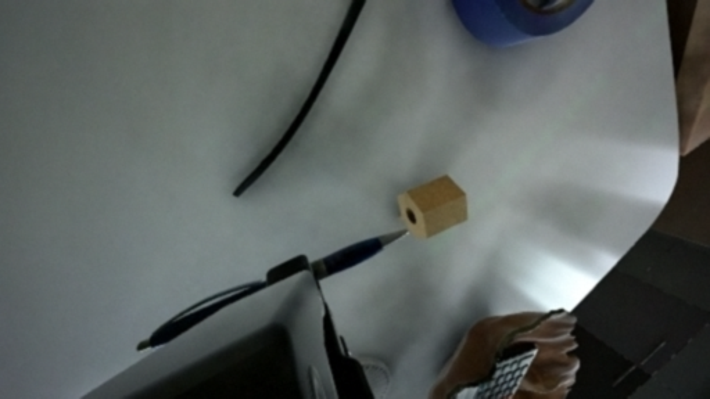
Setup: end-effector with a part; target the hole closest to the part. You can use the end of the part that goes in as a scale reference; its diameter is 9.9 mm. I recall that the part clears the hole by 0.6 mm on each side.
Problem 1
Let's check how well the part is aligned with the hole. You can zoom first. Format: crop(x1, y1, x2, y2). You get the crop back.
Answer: crop(340, 160, 480, 300)
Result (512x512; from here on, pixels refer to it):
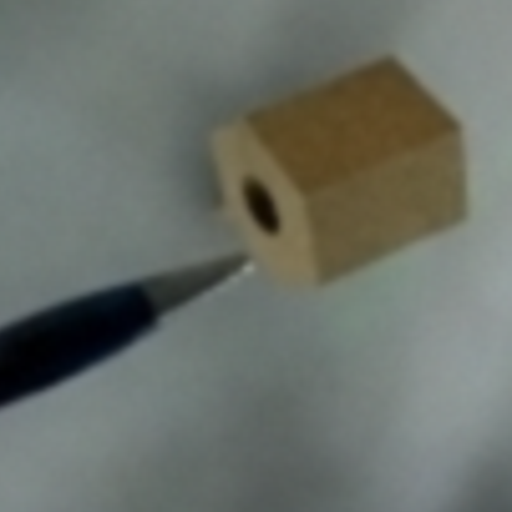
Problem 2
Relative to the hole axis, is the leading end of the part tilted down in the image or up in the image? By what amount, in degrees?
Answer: 1° down
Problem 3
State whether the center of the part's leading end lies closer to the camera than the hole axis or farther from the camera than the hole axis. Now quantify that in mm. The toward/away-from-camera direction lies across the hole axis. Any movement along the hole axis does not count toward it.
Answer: Hard to tell from this view: somewhere between 7 mm closer and 3 mm farther. A closer look or another angle would help.
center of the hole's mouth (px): (260, 204)
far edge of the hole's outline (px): (249, 210)
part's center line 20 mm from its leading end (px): (137, 306)
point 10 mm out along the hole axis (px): (207, 227)
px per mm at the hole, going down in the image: 6.0
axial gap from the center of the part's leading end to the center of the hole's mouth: 7 mm
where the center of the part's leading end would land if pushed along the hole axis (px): (285, 243)
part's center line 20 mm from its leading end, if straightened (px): (137, 309)
